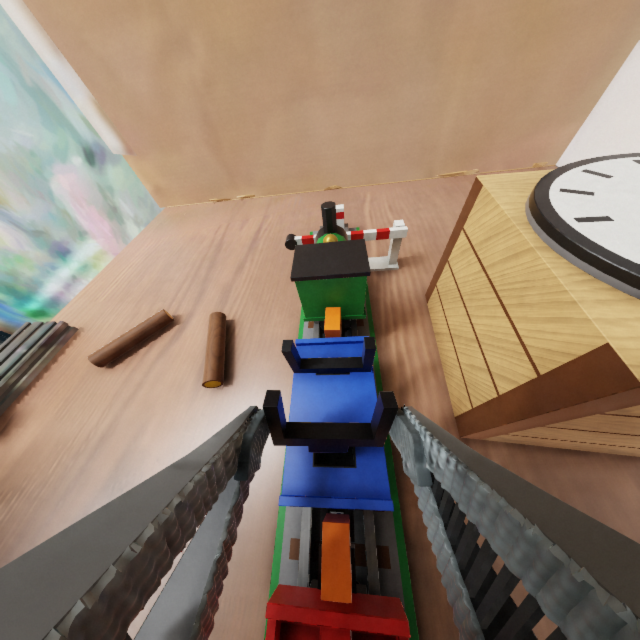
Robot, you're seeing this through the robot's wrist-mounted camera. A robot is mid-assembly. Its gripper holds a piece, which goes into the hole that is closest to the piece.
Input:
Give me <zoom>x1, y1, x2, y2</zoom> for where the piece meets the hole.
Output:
<zoom>270, 380, 410, 520</zoom>
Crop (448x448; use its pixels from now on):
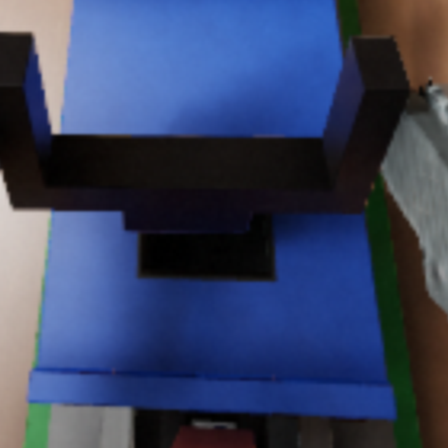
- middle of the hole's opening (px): (205, 238)
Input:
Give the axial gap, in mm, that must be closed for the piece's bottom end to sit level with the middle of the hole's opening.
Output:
Hard to tell when looking along the axis: probably 5 to 20 mm. A look from the side would help.
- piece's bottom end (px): (184, 211)
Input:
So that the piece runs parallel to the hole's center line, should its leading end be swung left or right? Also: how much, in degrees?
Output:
right, 6.5°
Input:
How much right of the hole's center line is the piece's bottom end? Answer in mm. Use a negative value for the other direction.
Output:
-3
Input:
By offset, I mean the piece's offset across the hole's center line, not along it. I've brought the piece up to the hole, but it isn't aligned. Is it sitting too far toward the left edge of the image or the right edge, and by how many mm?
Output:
The left edge, 3 mm
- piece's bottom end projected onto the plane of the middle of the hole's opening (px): (189, 216)
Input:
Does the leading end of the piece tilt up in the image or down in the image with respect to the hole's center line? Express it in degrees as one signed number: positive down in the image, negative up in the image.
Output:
18.4
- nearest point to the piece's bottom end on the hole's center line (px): (201, 234)
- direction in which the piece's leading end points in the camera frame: [0.00, 0.81, 0.58]
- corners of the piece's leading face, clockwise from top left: (127, 187), (241, 188), (245, 236), (125, 235)
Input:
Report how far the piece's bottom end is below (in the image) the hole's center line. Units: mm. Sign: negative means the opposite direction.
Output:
-3
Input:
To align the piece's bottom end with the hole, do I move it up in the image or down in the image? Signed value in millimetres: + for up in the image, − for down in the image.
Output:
-3
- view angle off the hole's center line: 4.4°
